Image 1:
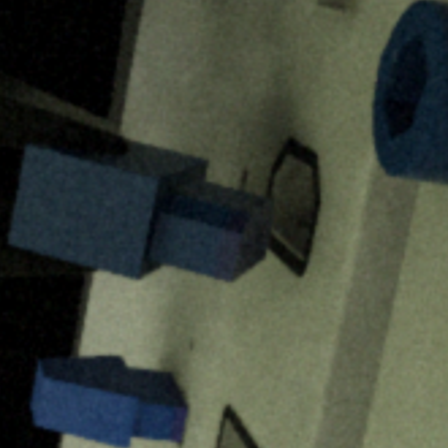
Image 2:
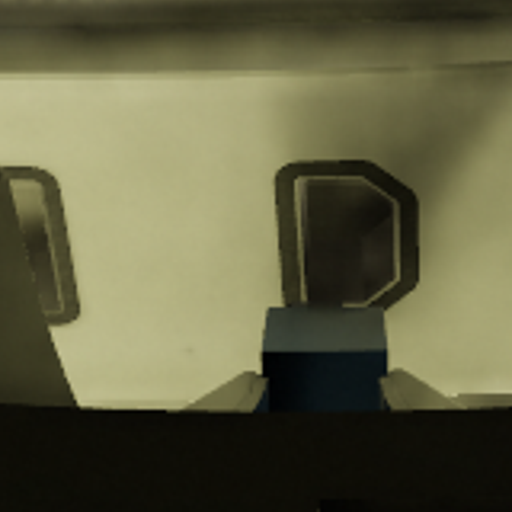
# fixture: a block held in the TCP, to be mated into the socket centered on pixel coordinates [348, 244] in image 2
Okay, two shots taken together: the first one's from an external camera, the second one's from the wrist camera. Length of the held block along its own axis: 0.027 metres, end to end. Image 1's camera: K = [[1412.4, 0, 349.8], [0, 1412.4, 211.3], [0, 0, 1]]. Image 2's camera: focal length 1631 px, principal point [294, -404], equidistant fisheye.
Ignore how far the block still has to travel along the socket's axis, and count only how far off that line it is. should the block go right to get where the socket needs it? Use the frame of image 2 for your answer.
yes

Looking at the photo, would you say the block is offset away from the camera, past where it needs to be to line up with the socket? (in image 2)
Yes

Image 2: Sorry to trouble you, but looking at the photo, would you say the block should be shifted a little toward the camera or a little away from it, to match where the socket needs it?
toward

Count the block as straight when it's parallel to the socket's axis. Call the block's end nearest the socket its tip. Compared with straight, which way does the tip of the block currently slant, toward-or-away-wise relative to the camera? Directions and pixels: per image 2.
Away from the camera

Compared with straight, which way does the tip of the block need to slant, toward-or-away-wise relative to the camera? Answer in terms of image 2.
Toward the camera

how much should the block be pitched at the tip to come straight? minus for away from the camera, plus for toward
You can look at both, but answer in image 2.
+28°
